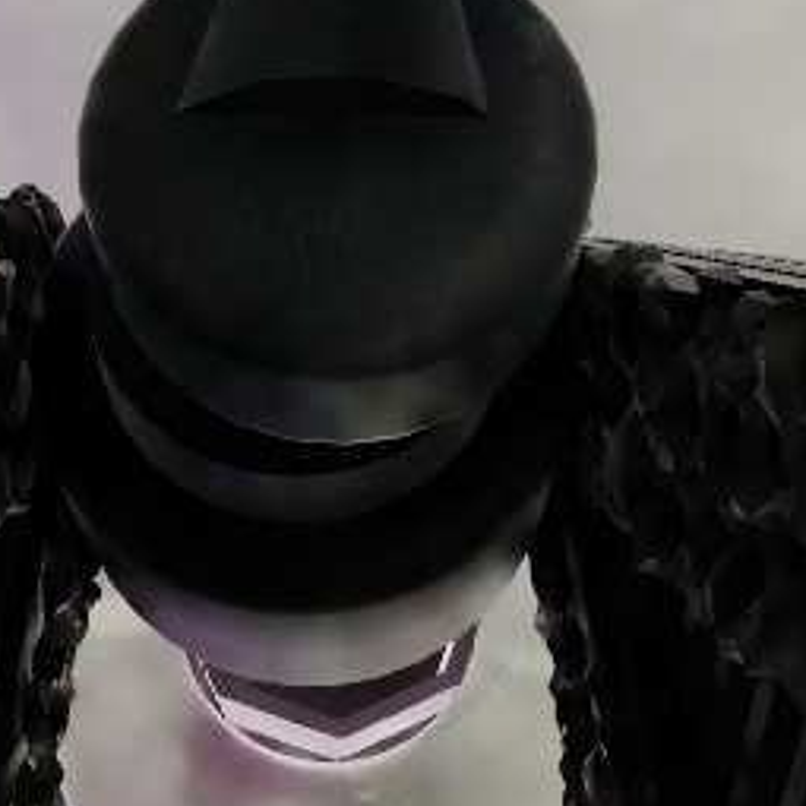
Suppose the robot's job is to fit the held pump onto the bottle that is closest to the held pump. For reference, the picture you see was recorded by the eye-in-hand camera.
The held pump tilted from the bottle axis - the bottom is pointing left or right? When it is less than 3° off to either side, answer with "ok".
ok
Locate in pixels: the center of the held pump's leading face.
x=309, y=448
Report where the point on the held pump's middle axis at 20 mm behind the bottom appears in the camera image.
x=303, y=314
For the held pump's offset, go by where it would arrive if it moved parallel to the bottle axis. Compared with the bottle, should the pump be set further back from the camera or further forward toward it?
Further forward
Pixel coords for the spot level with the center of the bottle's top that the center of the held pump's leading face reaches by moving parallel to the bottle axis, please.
x=308, y=534
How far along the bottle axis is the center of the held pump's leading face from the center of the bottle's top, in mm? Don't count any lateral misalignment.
Hard to tell when looking along the axis: probably 16 to 27 mm. A look from the side would help.
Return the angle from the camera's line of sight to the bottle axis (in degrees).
14
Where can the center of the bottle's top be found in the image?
x=331, y=574
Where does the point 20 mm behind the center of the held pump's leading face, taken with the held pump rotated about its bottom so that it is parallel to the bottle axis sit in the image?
x=311, y=316
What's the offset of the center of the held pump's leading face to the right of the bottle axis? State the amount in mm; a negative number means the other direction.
-2
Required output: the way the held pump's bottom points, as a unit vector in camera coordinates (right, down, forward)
[-0.02, 0.51, 0.86]
